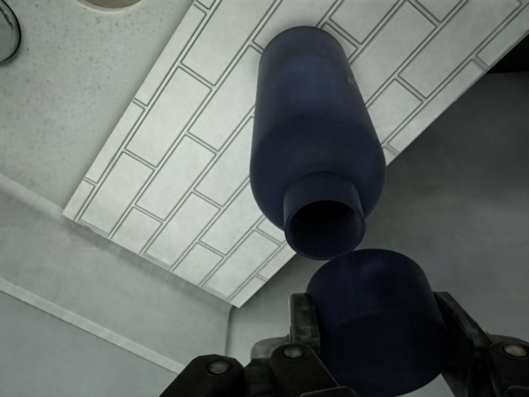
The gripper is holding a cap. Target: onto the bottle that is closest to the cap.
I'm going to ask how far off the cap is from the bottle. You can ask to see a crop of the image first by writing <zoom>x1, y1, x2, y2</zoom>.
<zoom>150, 67, 480, 397</zoom>
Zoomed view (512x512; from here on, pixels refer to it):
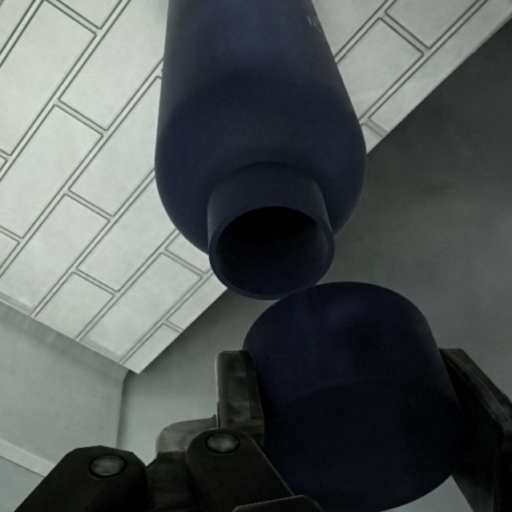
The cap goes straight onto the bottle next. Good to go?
No. Move the cap 12 mm left and 9 mm farther from the camera. Then guide it straight on.
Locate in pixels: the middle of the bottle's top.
[271, 252]
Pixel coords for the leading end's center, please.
[335, 351]
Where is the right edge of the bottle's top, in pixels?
[335, 242]
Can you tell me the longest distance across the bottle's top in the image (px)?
126 px
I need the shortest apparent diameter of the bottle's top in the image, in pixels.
98 px
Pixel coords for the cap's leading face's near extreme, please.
[324, 280]
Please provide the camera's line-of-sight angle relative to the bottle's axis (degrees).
38°
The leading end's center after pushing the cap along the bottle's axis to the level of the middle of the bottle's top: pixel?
[306, 220]
